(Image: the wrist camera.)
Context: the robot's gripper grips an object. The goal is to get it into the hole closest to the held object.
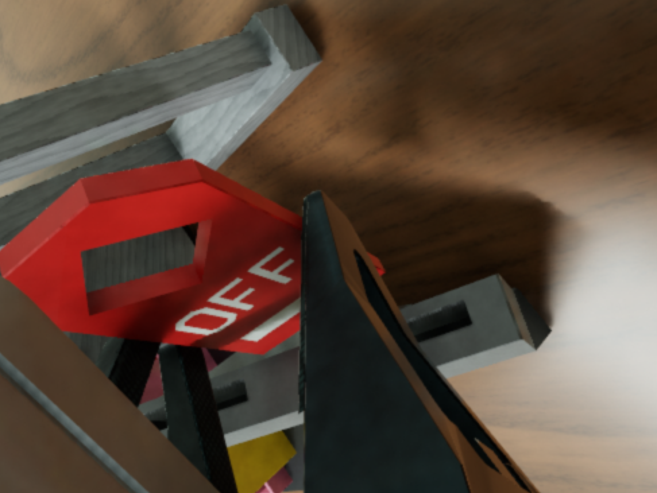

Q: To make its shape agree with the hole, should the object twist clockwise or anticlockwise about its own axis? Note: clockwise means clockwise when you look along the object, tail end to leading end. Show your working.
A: Across its leading end, its midline runs from (259, 347) to (381, 264)
Matched to the hole, that would run from (254, 333) to (388, 279)
So it's rolled about 13° anticlockwise
Final answer: clockwise

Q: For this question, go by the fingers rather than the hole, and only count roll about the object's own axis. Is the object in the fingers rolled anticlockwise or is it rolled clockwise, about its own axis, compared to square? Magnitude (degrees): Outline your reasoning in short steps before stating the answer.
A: Across its leading end, its midline runs from (259, 347) to (381, 264)
Square in the fingers, that would run from (254, 335) to (388, 277)
So it's rolled about 11° anticlockwise
Final answer: 11° anticlockwise

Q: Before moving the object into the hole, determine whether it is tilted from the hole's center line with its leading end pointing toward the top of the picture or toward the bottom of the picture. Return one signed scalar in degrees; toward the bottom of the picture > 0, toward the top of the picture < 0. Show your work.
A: Leading end at (318, 307)
50 mm back along its center line: (214, 278)
If it were straight, that would be at (216, 266)
The difference has a component of 11.9 px toward the bottom of the picture
At about 4.68 px/mm, that's 11.9 / 4.68 = 2.5 mm
Its tail end leans asin(2.5 / 50) = 3° that way, so its leading end points toward the top of the picture
Final answer: -3

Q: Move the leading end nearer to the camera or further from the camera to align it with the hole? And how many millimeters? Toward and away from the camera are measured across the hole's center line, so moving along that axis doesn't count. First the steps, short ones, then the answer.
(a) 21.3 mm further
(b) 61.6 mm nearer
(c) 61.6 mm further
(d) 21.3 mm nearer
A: Leading end at (318, 307), hole at (386, 340)
Gap along the axis ≈ 2.7 mm
Pushed straight in, it lands at (322, 309)
Its miss has a component of 70.6 px further from the camera
Scale that way ≈ 3.31 px/mm
Offset = 70.6 / 3.31 = 21.3 mm
Final answer: d
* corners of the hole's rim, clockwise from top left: (309, 354), (463, 299), (472, 324), (314, 378)
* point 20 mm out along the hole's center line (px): (357, 329)
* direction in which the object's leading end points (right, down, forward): [0.47, 0.19, 0.86]
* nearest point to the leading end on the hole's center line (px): (382, 338)
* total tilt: 3°
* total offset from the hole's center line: 21.4 mm
